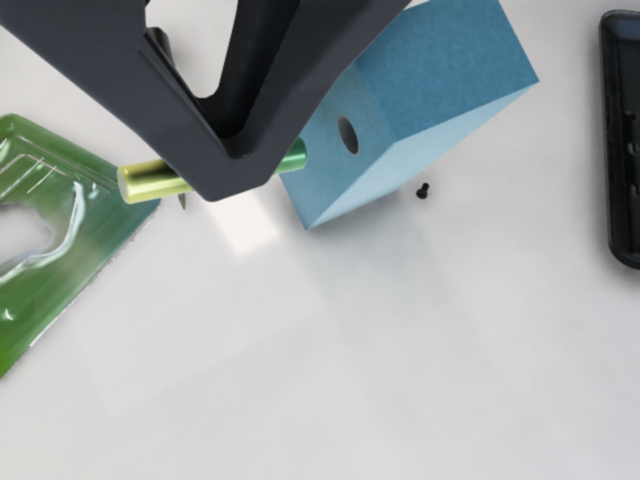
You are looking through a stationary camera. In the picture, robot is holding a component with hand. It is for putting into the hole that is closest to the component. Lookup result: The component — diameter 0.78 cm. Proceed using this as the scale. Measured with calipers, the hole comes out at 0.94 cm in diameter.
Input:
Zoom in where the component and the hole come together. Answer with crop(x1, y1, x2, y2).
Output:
crop(260, 90, 370, 200)
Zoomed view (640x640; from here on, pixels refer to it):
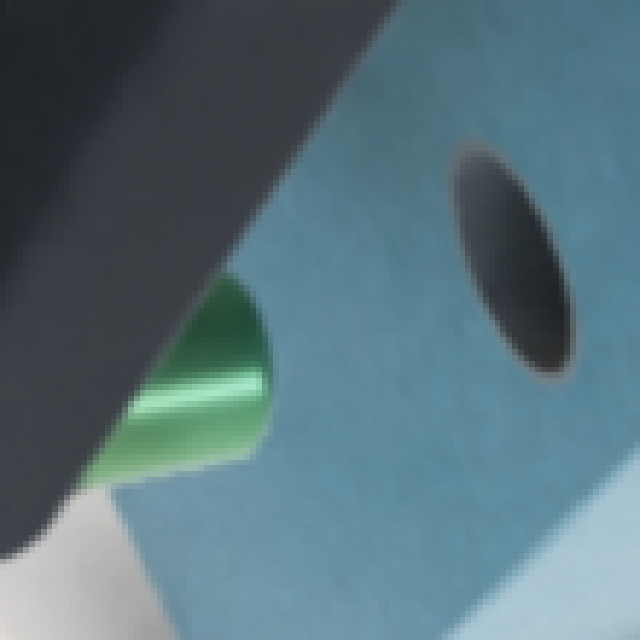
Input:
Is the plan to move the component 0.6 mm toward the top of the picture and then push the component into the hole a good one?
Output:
No. That move goes the wrong way. Swing the component's tail end 10.0° toward the bottom of the picture and 11.1° to the far side, pivoting on its leading end. Move the component 0.6 mm toward the bottom of the picture. Then slide it straight in.
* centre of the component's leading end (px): (248, 355)
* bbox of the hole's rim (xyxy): [455, 152, 572, 373]
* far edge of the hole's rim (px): (474, 279)
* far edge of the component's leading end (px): (205, 370)
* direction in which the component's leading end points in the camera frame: [0.86, -0.23, 0.46]
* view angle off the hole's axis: 68.8°
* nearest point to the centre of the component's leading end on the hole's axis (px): (253, 369)
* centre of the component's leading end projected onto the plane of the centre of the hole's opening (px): (508, 249)
